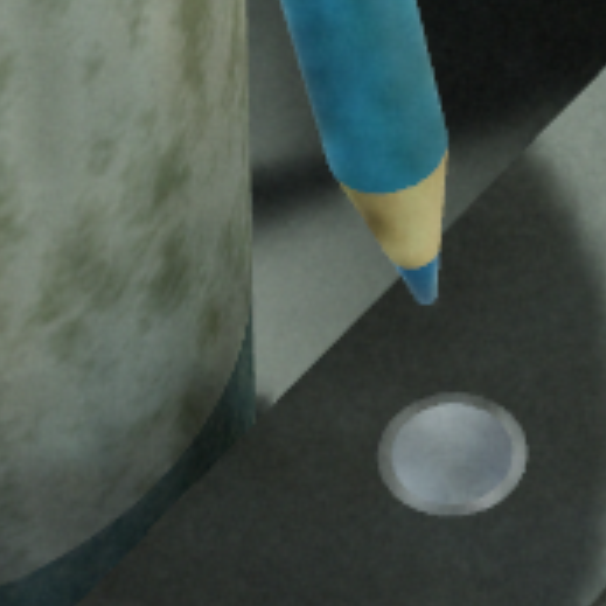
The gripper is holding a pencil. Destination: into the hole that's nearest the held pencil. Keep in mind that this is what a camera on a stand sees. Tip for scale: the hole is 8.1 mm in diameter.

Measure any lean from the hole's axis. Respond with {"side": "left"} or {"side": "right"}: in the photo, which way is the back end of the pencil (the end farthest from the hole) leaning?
{"side": "left"}
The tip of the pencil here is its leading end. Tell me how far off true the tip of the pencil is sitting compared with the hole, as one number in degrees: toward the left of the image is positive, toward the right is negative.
-5.2°
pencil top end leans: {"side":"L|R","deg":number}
{"side":"L","deg":5.2}
